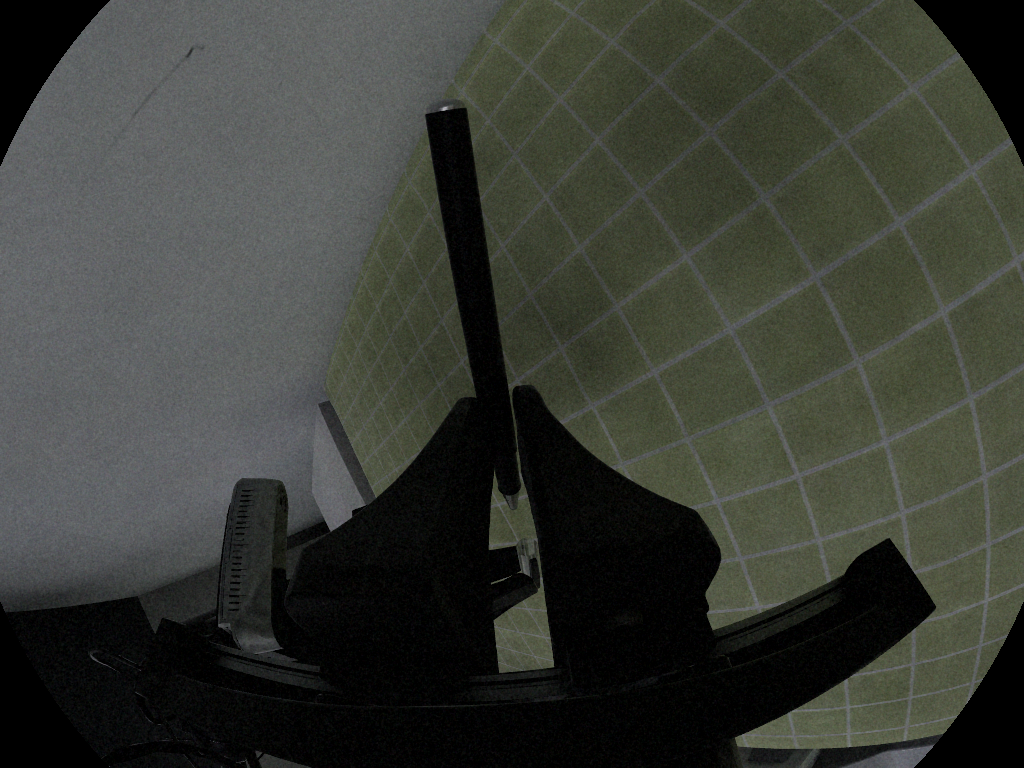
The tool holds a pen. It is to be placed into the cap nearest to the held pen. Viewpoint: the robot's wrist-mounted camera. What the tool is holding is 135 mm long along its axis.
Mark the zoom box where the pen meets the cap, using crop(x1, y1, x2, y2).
crop(450, 460, 580, 590)
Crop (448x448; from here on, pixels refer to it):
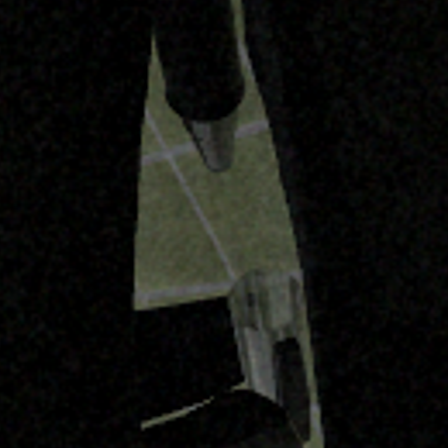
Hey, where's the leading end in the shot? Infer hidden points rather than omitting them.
[219, 162]
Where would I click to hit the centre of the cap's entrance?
[265, 299]
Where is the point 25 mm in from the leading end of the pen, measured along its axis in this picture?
[195, 37]
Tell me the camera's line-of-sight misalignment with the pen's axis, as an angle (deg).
31°
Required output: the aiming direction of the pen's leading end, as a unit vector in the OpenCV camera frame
[0.10, 0.75, 0.66]
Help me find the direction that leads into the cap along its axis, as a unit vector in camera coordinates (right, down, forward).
[0.09, 0.75, 0.65]
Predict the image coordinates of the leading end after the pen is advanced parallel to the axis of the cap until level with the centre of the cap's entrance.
[239, 277]
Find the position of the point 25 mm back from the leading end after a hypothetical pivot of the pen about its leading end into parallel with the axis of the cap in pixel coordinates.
[197, 35]
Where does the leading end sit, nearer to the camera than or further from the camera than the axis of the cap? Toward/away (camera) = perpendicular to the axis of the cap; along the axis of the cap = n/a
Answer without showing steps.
Further
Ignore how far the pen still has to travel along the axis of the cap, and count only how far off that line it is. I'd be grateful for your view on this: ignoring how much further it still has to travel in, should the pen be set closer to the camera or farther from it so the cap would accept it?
closer
